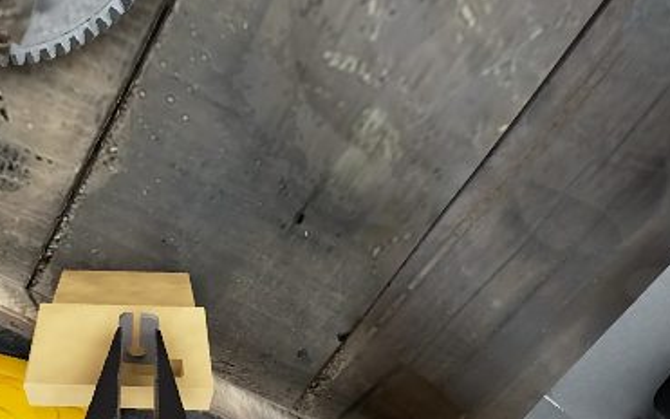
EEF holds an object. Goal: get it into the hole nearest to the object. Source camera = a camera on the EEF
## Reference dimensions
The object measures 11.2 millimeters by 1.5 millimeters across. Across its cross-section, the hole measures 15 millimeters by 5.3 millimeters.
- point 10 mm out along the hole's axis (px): (159, 349)
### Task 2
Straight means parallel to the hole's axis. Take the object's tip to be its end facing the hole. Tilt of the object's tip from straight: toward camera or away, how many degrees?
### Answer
Toward, 11°
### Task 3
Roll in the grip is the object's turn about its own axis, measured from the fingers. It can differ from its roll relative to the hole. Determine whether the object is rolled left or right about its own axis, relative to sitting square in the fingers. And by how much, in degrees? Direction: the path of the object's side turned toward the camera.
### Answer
3° left
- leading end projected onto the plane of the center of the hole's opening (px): (138, 364)
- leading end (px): (138, 362)
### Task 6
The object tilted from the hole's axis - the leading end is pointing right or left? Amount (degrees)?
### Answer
2° right
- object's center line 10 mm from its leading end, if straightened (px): (139, 343)
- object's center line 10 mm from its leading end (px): (138, 338)
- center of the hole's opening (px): (157, 367)
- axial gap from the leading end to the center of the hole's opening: 1.2 mm
